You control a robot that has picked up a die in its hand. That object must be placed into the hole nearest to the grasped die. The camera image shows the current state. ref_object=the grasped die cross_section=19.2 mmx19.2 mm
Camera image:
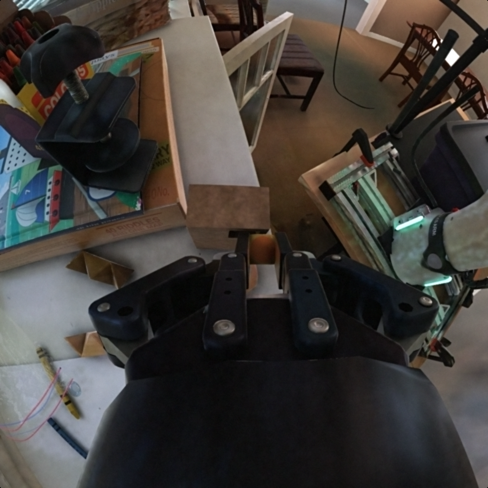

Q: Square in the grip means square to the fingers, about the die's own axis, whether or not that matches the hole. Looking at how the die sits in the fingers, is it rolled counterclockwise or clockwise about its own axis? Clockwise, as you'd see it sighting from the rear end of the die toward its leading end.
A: clockwise

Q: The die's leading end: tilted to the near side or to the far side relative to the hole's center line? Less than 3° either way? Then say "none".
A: near side

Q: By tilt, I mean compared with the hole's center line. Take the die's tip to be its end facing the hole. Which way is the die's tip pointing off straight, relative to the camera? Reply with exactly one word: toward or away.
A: toward

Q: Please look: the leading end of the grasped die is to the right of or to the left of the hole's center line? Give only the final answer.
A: right

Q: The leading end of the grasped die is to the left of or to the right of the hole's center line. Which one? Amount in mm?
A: 11 mm right

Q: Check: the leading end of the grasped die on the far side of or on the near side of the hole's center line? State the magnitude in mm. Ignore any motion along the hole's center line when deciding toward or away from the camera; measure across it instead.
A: Hard to tell from this view: somewhere between 6 mm to the near side and 6 mm to the far side. A closer look or another angle would help.
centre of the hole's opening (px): [243, 234]
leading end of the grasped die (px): [260, 235]
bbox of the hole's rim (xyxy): [228, 230, 260, 238]
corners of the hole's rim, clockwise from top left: [229, 230], [260, 231], [255, 238], [228, 237]
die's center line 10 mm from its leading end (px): [260, 250]
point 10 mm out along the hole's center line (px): [243, 249]
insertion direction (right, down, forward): [0.00, -0.98, 0.20]
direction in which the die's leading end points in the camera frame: [0.01, -1.00, 0.08]
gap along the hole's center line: 2 mm
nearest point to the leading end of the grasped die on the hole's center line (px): [243, 237]
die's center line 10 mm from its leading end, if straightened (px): [260, 250]
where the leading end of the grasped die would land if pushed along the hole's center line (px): [260, 233]
